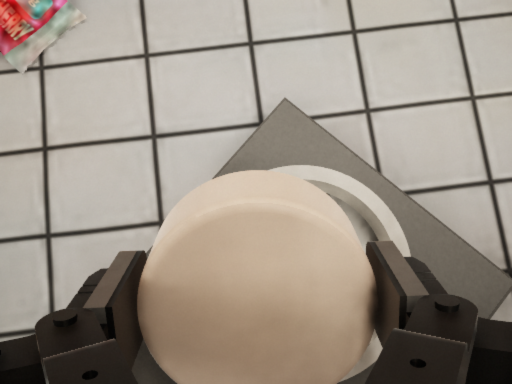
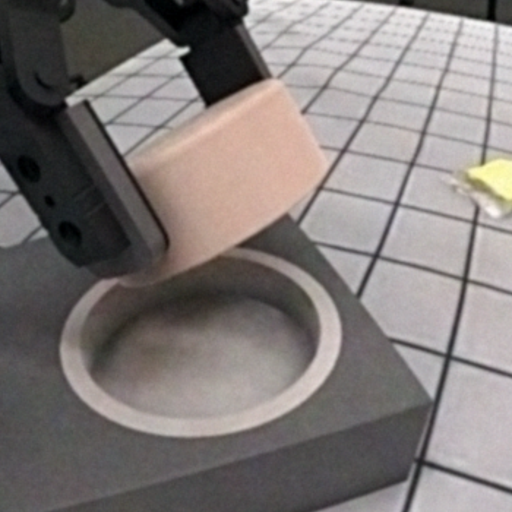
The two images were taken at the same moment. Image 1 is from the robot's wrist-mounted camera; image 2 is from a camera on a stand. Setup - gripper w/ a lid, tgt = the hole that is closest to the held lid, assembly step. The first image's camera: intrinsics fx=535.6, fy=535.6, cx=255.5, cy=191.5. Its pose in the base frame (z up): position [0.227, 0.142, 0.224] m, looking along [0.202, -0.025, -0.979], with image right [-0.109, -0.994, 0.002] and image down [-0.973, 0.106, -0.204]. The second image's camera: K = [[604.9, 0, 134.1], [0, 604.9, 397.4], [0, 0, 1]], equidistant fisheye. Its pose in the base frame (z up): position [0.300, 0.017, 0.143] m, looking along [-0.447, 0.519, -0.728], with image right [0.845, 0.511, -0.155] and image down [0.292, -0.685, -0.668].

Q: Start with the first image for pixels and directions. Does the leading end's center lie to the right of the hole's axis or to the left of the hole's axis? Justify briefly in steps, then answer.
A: Leading end at [256, 269], hole at [302, 271]
Gap along the axis ≈ 24.6 mm
Pushed straight in, it lands at [256, 273]
Its miss has a component of 46.3 px to the left
Scale that way ≈ 2.85 px/mm
Offset = 46.3 / 2.85 = 16.2 mm
=> left

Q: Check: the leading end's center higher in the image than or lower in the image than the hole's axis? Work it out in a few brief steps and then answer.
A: Leading end at [256, 269], hole at [302, 271]
Gap along the axis ≈ 24.6 mm
Pushed straight in, it lands at [256, 273]
Its miss has a component of 2.0 px toward the bottom of the picture
Scale that way ≈ 2.88 px/mm
Offset = 2.0 / 2.88 = 0.7 mm
=> lower

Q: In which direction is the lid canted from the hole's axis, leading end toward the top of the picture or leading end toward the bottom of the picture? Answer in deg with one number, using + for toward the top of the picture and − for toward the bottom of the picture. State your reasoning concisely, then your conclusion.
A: Leading end at [256, 269]
20 mm back along its center line: [257, 303]
If it were straight, that would be at [257, 264]
The difference has a component of 38.7 px toward the bottom of the picture
At about 3.76 px/mm, that's 38.7 / 3.76 = 10.3 mm
Its tail end leans asin(10.3 / 20) = 31° that way, so its leading end points toward the top of the picture
=> 31

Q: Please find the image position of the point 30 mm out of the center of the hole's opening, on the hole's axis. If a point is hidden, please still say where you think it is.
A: [311, 265]

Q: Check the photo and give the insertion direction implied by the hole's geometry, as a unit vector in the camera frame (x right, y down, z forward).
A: [0.00, 0.20, 0.98]

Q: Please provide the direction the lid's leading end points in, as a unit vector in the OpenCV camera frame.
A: [-0.01, -0.33, 0.94]

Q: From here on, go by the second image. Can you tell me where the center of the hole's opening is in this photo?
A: [198, 325]

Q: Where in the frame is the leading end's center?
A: [221, 219]

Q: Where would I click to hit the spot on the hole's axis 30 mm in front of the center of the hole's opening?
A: [188, 232]

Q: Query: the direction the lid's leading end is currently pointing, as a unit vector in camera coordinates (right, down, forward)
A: [0.54, 0.76, 0.37]

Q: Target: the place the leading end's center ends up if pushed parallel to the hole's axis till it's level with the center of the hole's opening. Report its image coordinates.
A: [227, 291]

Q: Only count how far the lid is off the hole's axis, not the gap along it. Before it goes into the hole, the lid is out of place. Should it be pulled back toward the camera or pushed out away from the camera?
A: Pulled back
